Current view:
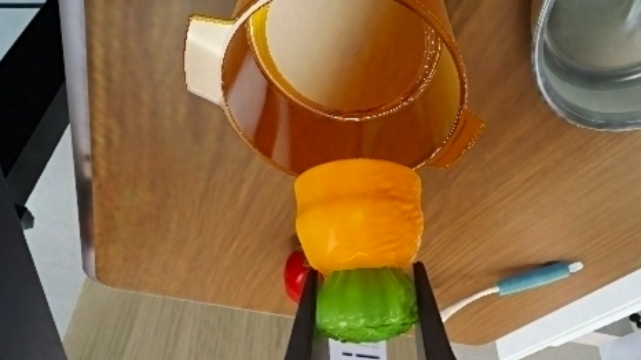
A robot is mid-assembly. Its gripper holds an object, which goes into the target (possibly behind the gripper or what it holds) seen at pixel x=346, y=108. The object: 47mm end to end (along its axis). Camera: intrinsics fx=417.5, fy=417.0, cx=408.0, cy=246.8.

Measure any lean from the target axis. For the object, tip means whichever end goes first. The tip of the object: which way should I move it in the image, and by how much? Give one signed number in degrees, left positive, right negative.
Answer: -3°
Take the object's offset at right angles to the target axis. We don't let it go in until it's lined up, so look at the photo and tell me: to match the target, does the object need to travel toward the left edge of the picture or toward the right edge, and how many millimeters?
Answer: Toward the left edge, 4.4 mm
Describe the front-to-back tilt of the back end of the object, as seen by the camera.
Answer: Leaning away from the camera
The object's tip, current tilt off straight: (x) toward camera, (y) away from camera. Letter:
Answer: x
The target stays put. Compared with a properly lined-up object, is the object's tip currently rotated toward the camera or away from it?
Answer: The tip is rotated 18° toward the camera.
